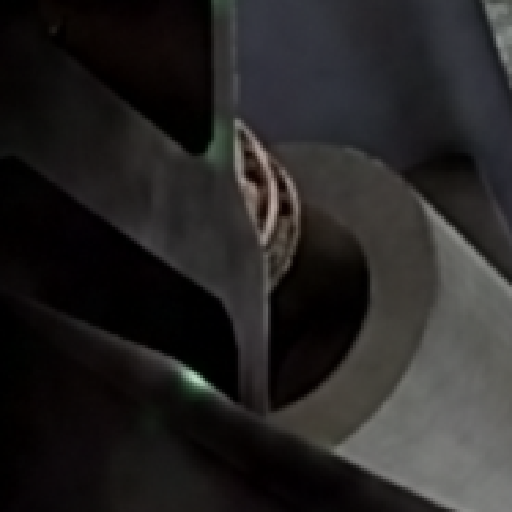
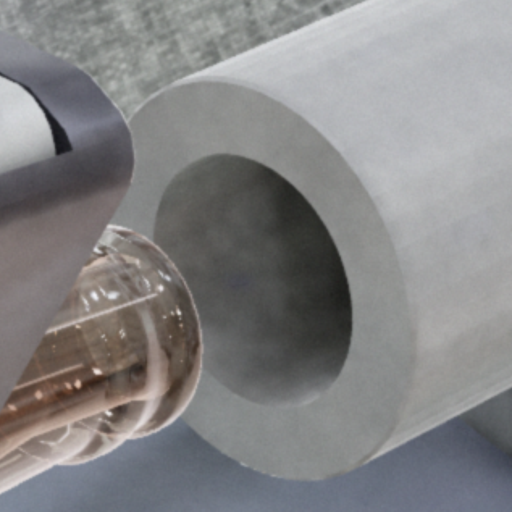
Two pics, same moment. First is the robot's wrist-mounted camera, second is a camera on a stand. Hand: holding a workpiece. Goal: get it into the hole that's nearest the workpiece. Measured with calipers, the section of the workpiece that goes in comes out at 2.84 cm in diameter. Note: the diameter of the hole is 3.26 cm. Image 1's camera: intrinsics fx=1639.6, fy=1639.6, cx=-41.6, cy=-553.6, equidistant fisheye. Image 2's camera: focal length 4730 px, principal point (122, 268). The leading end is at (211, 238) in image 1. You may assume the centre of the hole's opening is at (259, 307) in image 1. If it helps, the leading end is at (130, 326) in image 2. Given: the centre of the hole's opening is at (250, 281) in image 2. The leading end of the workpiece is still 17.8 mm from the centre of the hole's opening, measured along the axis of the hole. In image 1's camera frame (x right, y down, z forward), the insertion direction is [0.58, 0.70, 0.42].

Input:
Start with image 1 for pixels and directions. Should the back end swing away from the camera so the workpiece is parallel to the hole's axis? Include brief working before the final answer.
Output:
If it were straight, the workpiece would be seen about 39° from end-on
It's seen about 33° from end-on
Its back end leans 39 - 33 = 6° towards the camera, so its leading end points away from the camera
=> yes
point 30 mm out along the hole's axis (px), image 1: (147, 221)
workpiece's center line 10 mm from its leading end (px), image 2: (73, 345)
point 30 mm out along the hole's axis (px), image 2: (79, 362)
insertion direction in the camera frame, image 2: [0.69, -0.31, 0.65]
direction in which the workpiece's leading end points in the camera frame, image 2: [0.69, -0.22, 0.69]
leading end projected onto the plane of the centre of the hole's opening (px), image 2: (231, 279)
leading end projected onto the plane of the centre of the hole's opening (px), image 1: (274, 288)
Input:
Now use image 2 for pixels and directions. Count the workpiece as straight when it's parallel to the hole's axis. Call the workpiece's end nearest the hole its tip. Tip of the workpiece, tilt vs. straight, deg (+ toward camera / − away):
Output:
-3°
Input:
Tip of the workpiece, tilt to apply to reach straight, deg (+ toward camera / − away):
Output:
3°
